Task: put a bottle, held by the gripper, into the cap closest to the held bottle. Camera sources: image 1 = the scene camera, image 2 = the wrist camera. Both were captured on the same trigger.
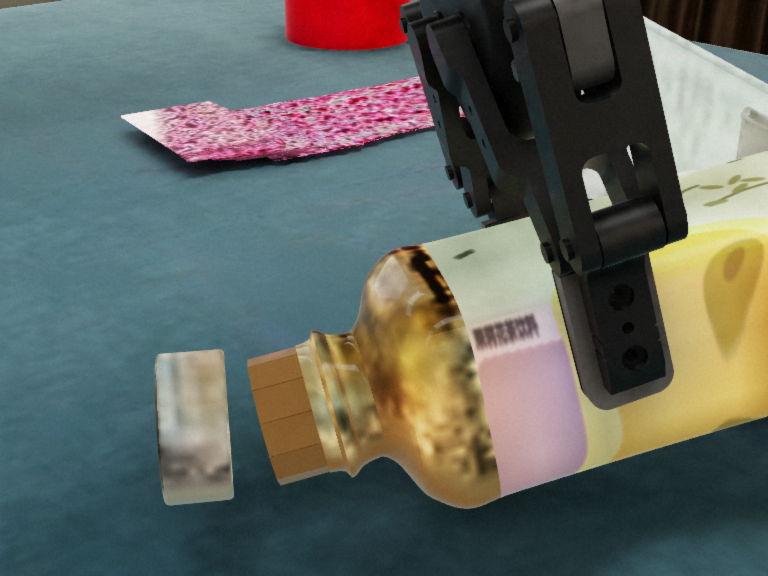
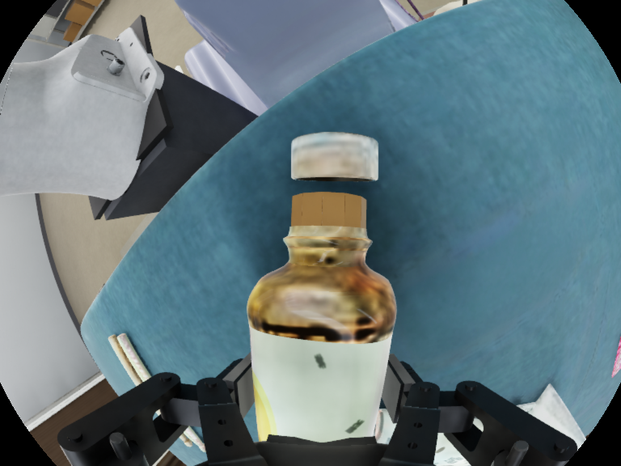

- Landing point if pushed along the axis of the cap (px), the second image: (329, 179)
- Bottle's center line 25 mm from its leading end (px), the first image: (352, 397)
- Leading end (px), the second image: (328, 199)
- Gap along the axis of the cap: 9 mm
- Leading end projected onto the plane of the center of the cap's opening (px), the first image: (229, 425)
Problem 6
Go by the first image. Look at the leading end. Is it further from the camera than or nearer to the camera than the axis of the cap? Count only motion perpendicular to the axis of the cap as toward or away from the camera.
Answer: Nearer
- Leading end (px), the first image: (263, 422)
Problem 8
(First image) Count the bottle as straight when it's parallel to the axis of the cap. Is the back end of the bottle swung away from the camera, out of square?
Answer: No
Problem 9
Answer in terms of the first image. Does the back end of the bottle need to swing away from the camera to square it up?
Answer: Yes
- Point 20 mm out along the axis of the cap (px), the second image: (333, 221)
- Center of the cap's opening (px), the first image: (228, 423)
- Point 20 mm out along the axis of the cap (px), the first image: (302, 417)
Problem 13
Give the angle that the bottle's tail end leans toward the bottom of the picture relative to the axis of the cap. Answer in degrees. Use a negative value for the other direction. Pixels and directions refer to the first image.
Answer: -11
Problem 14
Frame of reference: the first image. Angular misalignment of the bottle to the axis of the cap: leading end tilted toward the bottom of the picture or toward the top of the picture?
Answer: Down
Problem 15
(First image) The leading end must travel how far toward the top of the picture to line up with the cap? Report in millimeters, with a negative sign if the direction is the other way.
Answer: 0
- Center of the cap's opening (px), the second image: (334, 179)
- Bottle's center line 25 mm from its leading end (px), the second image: (327, 252)
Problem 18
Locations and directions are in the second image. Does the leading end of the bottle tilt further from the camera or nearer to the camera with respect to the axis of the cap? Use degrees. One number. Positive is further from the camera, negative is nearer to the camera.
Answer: 12
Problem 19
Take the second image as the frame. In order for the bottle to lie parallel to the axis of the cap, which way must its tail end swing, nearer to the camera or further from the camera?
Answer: Further
